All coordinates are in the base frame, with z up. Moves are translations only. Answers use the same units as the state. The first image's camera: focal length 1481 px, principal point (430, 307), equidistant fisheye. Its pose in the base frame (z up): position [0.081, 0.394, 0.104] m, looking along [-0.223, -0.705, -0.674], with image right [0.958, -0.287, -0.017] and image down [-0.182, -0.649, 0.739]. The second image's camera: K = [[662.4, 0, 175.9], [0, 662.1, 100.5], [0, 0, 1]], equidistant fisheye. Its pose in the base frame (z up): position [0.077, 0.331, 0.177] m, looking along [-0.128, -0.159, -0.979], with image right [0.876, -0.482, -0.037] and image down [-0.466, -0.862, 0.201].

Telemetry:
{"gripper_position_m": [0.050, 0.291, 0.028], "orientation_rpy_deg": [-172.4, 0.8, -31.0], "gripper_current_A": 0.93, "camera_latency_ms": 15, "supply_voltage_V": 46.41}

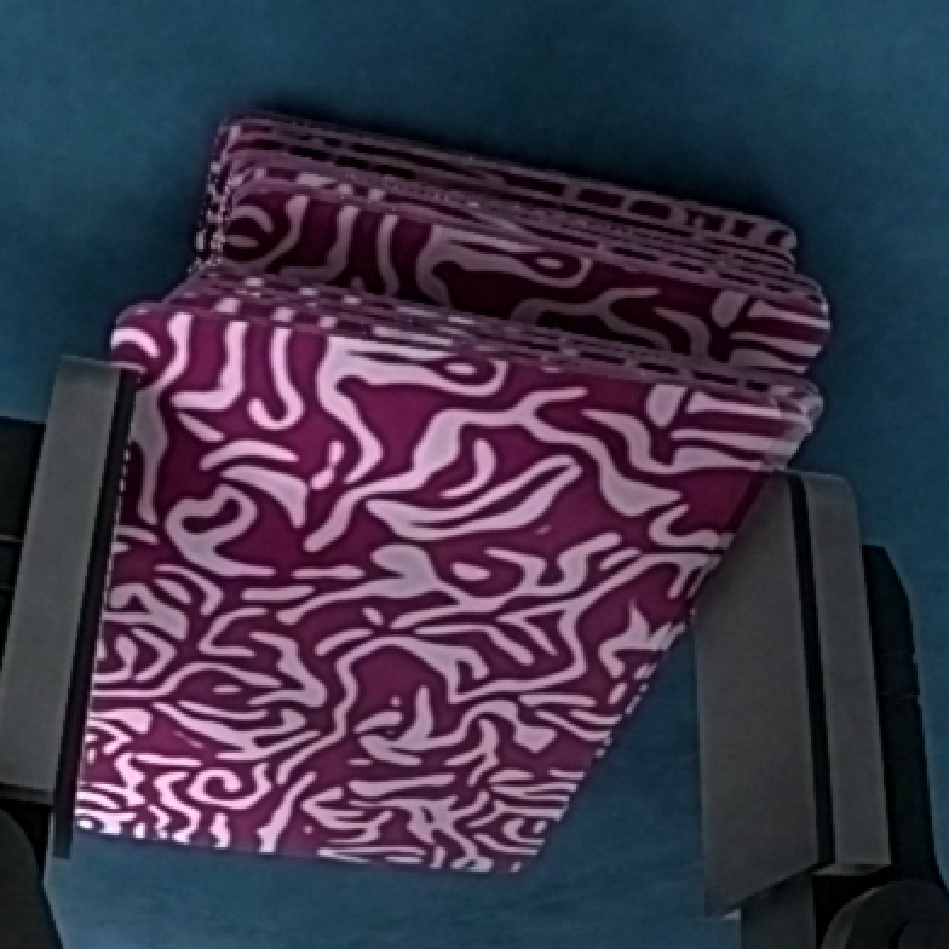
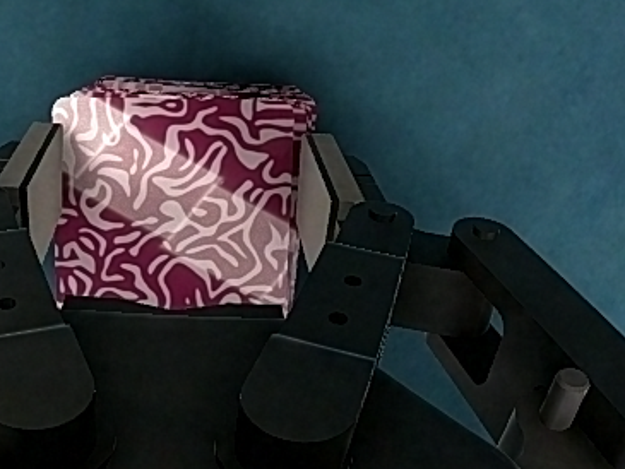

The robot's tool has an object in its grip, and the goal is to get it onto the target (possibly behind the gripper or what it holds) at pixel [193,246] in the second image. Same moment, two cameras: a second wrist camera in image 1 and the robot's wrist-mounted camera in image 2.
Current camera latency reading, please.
15 ms

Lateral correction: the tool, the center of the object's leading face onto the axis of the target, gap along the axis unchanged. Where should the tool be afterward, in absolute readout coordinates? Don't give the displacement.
[0.052, 0.289, 0.028]
